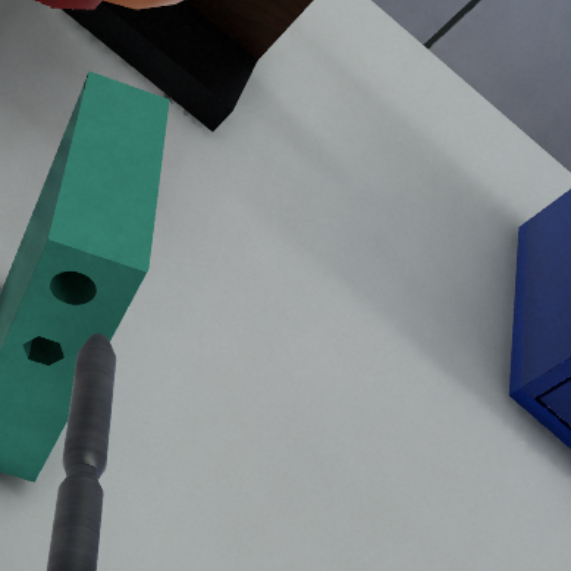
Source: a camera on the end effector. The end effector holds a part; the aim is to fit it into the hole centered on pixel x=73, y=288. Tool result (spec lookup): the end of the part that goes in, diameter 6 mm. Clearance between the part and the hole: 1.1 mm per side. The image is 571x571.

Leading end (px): [98, 340]
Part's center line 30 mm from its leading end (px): [80, 496]
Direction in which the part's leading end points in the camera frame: [0.08, -0.55, 0.83]
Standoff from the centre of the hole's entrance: 17 mm
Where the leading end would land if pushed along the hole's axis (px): [111, 266]

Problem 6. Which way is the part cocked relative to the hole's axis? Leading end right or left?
Left

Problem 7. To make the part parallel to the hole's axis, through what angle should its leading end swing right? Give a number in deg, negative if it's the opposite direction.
2

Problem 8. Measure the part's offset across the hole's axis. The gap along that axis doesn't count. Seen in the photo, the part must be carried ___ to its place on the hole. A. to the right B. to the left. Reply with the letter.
B

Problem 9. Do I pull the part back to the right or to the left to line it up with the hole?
left

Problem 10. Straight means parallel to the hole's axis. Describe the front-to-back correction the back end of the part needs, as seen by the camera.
Leaning away from the camera

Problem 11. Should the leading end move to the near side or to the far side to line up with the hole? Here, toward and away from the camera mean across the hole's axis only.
Far side
